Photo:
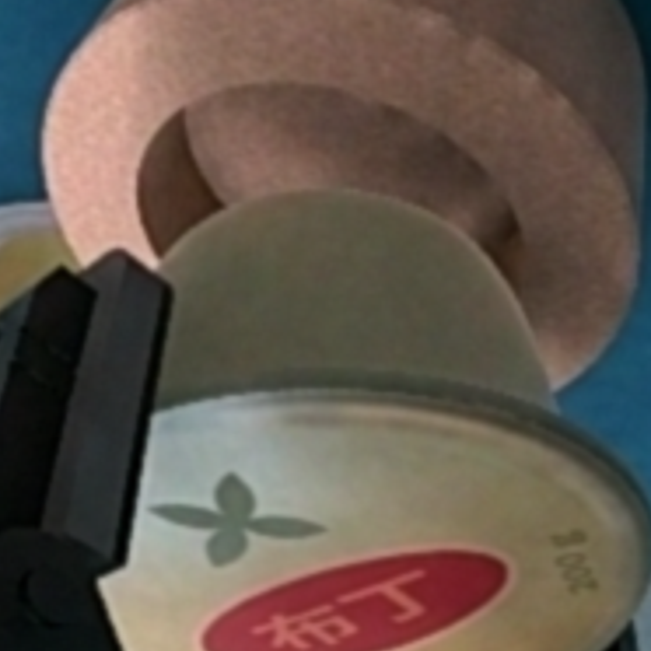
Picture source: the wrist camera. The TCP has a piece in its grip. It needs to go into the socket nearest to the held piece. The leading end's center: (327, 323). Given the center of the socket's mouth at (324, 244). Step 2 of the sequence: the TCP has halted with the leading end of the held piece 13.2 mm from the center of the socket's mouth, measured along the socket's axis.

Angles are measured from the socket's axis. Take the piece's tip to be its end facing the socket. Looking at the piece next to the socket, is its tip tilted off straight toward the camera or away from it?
Its tip is tilted off away from the camera.
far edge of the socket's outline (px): (287, 357)
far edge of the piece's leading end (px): (293, 435)
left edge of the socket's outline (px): (136, 175)
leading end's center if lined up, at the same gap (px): (303, 305)
